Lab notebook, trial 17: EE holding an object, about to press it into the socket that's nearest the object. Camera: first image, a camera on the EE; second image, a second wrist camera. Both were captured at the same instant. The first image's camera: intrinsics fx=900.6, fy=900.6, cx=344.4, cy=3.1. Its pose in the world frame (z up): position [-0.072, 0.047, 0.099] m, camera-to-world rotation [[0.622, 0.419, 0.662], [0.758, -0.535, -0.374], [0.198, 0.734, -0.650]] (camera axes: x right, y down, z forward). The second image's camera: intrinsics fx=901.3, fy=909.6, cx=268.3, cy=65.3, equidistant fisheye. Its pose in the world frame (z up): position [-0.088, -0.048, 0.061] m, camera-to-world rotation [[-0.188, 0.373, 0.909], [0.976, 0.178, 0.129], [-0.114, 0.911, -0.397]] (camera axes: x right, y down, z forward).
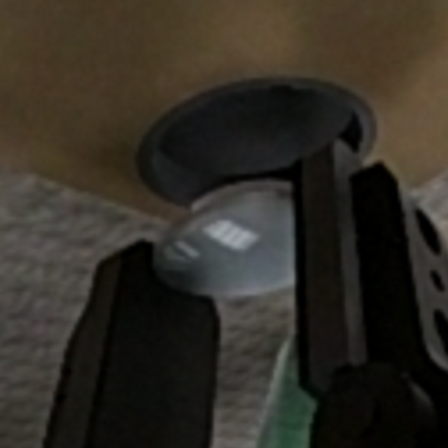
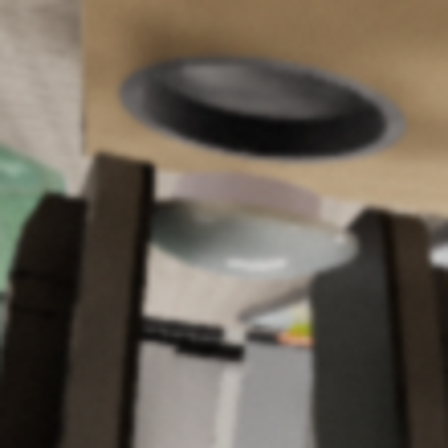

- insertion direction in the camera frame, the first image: [-0.20, -0.73, 0.65]
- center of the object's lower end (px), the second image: (247, 193)
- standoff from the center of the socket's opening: 1.18 cm
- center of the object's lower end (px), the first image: (248, 212)
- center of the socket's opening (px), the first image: (259, 151)
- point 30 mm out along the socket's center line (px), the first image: (288, 329)
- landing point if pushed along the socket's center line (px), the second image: (258, 106)
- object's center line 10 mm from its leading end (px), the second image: (237, 270)
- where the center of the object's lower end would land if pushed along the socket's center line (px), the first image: (239, 147)
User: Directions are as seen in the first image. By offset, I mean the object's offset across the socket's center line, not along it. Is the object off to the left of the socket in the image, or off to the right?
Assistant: It's off to the left.
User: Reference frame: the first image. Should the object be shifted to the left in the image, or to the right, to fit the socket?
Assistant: It should be shifted to the right.
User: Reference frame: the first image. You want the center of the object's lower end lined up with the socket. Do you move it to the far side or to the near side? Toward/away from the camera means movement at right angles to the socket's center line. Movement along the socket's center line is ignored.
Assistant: far side
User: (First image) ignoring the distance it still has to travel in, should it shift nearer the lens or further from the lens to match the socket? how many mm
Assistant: further from the lens, 2.2 mm
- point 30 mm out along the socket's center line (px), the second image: (234, 338)
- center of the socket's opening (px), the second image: (261, 117)
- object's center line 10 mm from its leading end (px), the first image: (258, 274)
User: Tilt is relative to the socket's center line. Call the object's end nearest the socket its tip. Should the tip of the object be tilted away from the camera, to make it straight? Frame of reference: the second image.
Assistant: Yes
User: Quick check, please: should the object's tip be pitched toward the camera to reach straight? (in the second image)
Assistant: No
